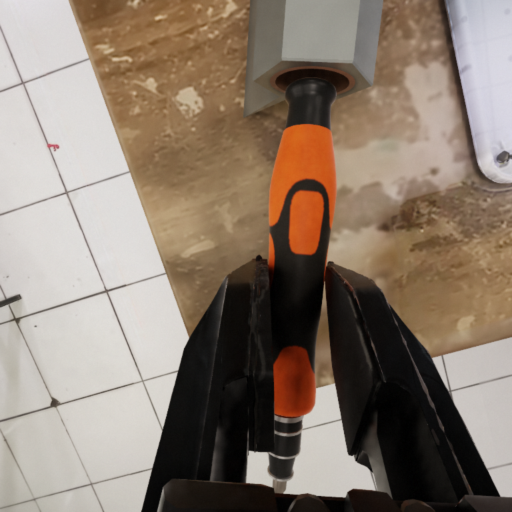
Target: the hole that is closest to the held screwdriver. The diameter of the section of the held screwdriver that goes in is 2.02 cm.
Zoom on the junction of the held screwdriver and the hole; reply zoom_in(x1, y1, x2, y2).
zoom_in(120, 40, 410, 330)
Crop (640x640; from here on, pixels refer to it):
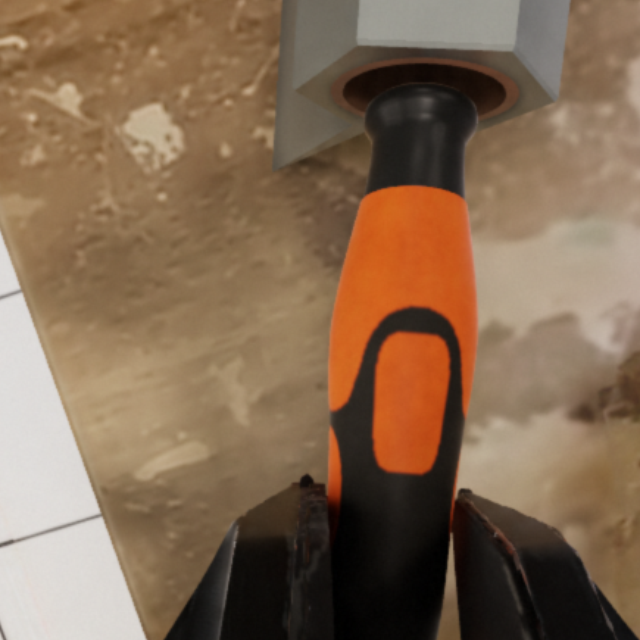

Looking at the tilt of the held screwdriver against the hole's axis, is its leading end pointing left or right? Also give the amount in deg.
Left, 1°

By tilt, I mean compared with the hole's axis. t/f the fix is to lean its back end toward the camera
false

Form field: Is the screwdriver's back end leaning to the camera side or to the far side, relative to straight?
The back end leans 9° to the camera side.
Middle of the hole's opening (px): x=423, y=96
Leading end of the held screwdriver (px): x=421, y=104
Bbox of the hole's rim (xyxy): [342, 63, 506, 122]
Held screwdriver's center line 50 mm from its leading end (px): x=393, y=462
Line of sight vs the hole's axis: 71°
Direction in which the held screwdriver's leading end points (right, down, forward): [0.08, -1.00, -0.01]
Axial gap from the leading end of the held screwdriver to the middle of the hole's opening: 1 mm
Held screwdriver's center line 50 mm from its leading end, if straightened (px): x=388, y=458
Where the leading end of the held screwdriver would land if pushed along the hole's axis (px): x=422, y=94
